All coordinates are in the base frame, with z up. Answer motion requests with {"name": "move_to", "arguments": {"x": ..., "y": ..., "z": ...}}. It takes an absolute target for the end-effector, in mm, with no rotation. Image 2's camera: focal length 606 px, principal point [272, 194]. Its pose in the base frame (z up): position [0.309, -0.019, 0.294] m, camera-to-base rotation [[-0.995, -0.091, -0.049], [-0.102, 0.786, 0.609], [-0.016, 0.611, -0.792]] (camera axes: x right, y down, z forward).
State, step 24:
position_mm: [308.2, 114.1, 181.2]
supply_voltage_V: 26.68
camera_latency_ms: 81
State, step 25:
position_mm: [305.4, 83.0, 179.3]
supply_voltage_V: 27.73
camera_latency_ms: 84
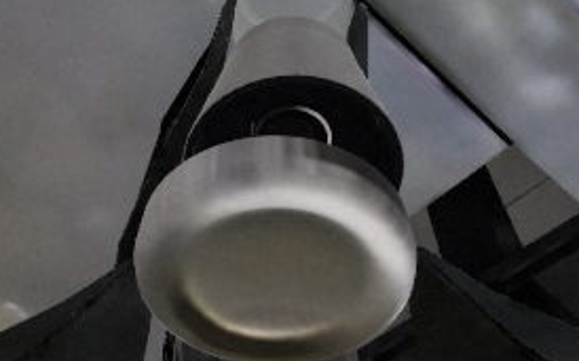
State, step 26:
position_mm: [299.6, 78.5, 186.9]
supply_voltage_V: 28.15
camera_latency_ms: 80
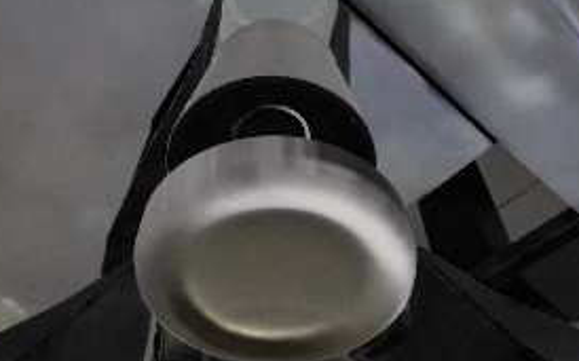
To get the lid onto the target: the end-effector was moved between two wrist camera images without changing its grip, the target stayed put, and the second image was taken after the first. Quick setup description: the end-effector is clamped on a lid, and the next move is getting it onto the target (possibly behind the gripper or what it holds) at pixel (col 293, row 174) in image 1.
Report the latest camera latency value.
80 ms
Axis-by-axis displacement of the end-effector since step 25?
[-5.8, -4.5, 7.6]
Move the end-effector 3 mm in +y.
{"name": "move_to", "arguments": {"x": 299.6, "y": 81.5, "z": 186.9}}
